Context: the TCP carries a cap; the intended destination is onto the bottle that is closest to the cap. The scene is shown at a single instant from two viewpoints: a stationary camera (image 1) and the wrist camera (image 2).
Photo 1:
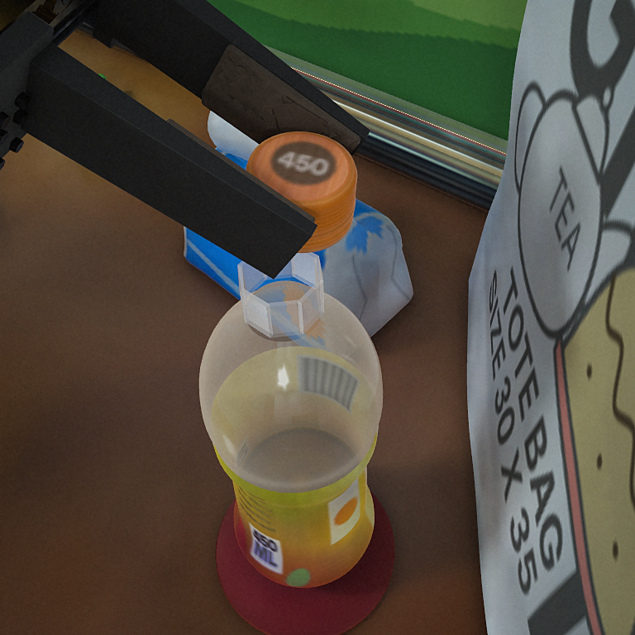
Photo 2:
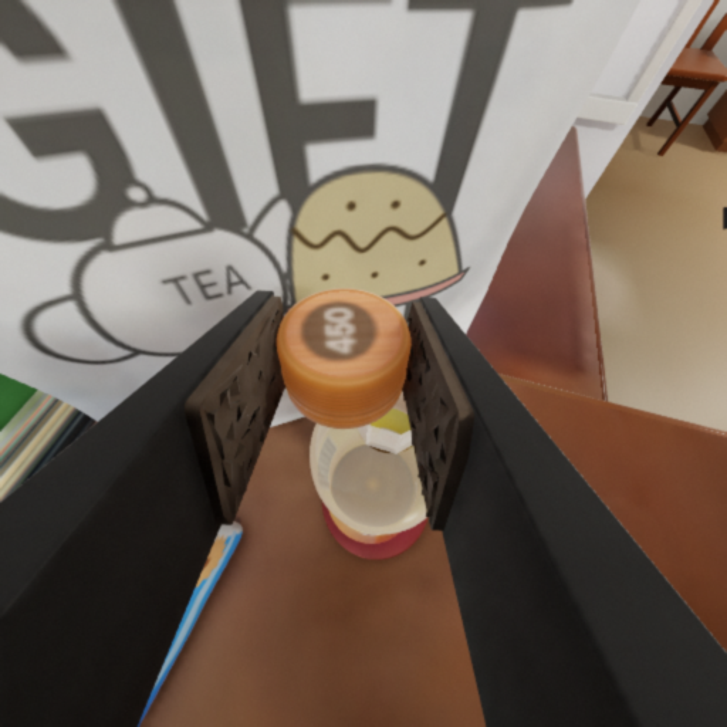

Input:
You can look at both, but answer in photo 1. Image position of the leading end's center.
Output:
(299, 212)
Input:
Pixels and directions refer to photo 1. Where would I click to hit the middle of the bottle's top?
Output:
(279, 273)
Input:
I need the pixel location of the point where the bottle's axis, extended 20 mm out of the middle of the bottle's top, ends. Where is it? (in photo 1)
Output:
(275, 224)
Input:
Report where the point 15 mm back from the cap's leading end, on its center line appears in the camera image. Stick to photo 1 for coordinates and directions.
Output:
(301, 175)
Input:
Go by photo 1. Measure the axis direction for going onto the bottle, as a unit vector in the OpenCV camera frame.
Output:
[0.02, 0.61, 0.79]
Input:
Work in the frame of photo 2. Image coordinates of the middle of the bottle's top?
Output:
(395, 396)
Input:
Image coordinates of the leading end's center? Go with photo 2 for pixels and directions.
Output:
(345, 375)
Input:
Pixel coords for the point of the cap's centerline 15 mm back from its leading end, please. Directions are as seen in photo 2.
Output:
(344, 340)
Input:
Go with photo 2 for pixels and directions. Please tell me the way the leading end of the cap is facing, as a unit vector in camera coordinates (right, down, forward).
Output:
[-0.04, 0.59, 0.80]
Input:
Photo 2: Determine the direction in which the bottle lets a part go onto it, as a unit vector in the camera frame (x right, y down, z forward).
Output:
[-0.02, 0.51, 0.86]
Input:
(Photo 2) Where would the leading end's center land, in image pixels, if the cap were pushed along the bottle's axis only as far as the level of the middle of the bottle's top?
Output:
(346, 393)
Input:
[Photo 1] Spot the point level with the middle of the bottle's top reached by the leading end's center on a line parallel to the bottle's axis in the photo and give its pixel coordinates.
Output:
(301, 239)
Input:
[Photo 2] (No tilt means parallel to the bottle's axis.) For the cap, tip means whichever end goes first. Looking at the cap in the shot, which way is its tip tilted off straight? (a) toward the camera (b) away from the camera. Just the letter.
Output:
a
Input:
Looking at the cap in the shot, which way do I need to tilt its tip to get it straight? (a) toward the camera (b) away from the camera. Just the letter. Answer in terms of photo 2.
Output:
b
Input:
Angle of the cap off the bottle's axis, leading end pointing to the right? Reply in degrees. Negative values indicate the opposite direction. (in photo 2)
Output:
0
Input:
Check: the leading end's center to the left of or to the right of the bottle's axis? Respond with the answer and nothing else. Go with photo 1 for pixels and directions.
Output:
Right
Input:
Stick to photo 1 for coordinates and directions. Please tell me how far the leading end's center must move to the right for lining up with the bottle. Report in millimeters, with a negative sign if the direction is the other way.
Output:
-7.2
